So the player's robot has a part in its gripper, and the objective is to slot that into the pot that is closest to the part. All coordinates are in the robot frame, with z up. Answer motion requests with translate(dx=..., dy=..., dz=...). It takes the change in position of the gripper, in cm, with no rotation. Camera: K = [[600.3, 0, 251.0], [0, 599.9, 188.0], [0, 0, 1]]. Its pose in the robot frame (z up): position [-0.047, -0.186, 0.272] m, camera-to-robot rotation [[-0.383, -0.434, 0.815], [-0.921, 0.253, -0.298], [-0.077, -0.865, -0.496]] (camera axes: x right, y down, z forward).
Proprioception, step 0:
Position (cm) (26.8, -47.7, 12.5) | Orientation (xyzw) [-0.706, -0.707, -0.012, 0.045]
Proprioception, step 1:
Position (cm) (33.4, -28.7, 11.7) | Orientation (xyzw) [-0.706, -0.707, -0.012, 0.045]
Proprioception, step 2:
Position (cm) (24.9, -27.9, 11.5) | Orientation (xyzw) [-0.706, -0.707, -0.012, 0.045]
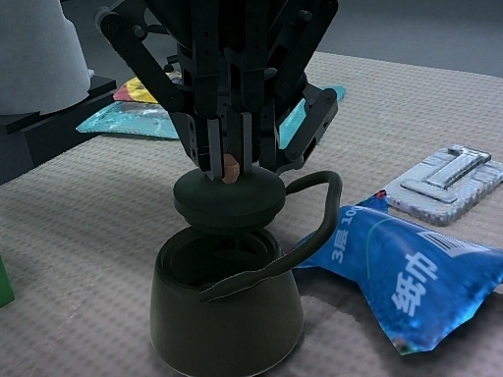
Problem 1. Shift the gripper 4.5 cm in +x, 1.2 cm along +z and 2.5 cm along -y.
translate(dx=4.5, dy=-2.5, dz=1.2)
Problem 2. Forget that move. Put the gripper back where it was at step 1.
translate(dx=8.5, dy=-0.8, dz=0.2)
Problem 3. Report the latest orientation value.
[-0.706, -0.707, -0.012, 0.045]
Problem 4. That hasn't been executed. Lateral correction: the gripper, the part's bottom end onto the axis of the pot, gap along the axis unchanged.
translate(dx=-0.5, dy=1.2, dz=0.0)
